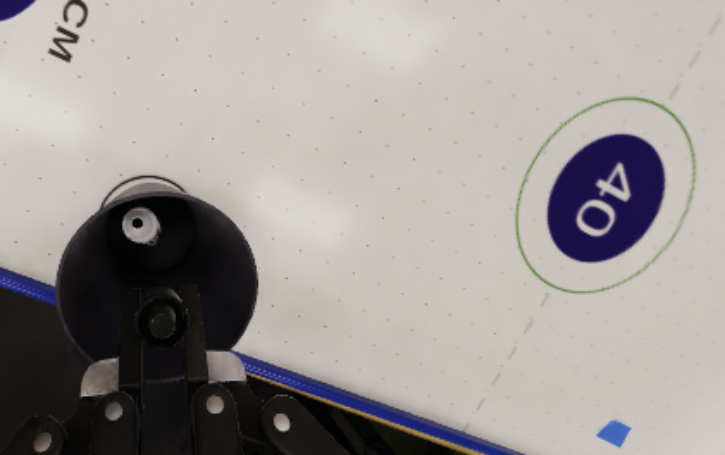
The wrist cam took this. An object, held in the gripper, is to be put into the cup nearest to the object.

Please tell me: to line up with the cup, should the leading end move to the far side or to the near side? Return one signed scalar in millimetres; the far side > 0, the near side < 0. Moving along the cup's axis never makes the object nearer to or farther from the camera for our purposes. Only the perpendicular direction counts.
-0.8
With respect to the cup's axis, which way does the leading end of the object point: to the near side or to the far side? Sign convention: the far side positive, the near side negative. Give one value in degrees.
13
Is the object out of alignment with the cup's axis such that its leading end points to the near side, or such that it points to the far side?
Far side
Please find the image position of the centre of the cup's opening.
x=159, y=292
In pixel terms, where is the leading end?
x=160, y=305
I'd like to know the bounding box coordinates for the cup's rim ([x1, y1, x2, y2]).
[59, 196, 254, 379]
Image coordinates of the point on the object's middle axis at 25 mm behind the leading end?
x=162, y=323
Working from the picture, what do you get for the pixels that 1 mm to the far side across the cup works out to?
2.2
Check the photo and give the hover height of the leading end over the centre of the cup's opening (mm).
10.7 mm
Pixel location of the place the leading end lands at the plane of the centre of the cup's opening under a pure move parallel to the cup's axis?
x=159, y=294
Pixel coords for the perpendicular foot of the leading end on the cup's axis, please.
x=161, y=303
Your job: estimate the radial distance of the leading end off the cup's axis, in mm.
0.8 mm
